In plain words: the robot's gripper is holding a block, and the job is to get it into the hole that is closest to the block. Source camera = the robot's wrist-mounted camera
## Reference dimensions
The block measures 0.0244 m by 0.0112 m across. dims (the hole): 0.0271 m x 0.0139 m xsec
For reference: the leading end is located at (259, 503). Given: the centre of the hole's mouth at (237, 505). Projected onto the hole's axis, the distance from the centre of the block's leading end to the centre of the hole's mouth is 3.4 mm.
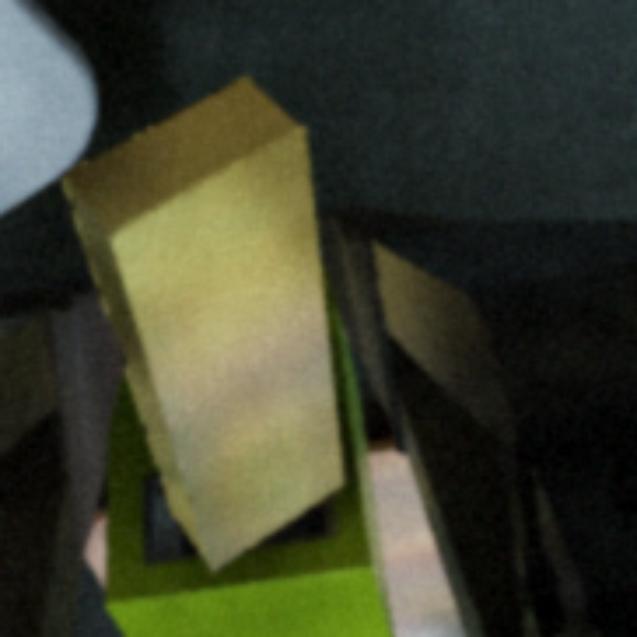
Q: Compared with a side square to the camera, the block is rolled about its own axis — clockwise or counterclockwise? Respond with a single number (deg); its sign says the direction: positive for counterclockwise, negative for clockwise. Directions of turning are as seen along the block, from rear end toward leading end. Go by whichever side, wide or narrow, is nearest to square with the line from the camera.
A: +23

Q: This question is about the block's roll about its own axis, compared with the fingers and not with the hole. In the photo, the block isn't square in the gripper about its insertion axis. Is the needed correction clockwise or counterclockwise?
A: Clockwise

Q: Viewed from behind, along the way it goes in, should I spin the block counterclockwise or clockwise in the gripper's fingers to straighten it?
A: clockwise

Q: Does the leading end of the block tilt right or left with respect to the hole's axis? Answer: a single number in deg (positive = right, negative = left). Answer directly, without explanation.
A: -5

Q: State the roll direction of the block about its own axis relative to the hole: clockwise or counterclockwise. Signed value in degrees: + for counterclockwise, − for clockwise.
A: +30

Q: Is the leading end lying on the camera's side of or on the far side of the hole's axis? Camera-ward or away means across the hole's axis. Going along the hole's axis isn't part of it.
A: camera's side

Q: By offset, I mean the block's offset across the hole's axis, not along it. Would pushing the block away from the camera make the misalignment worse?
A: No

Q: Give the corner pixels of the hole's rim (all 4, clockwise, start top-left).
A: (152, 479), (317, 454), (327, 534), (153, 559)

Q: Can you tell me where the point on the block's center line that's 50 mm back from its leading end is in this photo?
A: (216, 302)

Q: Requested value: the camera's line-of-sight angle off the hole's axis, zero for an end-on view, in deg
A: 30°

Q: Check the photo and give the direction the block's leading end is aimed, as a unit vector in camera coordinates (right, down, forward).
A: [0.13, 0.66, 0.74]

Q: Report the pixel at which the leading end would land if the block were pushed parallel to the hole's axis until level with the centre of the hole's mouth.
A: (263, 513)

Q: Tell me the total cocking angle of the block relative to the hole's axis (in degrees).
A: 5°
